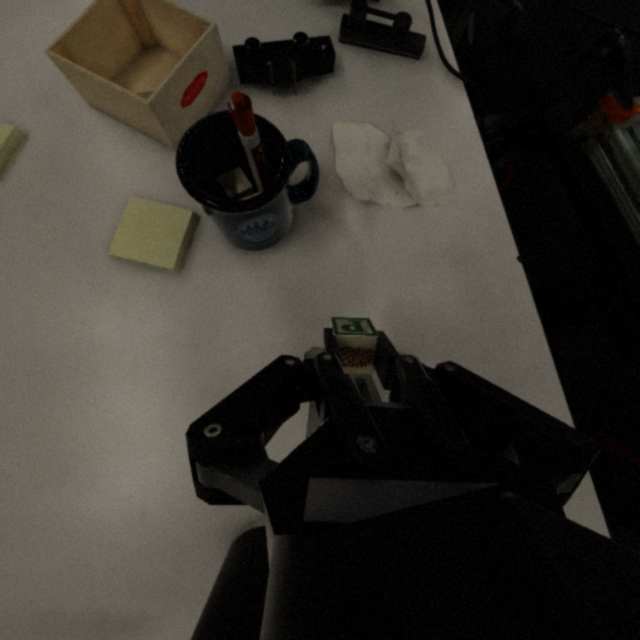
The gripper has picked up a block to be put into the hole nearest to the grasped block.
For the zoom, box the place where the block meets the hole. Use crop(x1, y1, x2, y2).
crop(280, 300, 410, 430)
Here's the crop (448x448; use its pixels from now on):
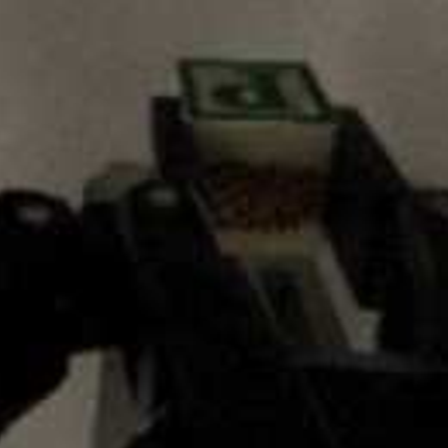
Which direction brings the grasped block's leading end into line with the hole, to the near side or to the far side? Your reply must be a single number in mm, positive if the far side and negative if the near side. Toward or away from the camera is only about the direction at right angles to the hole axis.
-1
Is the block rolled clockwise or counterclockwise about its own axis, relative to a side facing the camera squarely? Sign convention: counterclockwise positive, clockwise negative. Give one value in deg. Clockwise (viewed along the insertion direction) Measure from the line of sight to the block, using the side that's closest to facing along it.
11
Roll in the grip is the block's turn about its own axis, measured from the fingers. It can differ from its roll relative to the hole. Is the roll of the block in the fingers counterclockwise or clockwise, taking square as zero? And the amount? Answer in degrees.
0°
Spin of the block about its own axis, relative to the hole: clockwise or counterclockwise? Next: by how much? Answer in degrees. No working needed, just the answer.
Counterclockwise, 1°
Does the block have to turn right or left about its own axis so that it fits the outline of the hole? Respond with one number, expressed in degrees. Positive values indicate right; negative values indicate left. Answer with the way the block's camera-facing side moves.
-1
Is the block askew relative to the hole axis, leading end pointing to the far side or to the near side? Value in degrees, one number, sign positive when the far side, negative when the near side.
6
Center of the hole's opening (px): [228, 304]
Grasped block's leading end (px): [238, 215]
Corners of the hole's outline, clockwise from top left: [149, 259], [290, 269], [321, 357], [154, 346]
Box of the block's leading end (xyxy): [164, 178, 323, 258]
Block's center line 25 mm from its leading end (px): [250, 108]
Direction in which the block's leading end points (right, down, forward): [-0.05, 0.92, 0.39]
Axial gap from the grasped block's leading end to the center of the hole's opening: 21 mm
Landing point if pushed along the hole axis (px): [226, 302]
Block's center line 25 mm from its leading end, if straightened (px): [253, 104]
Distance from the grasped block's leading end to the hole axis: 1 mm
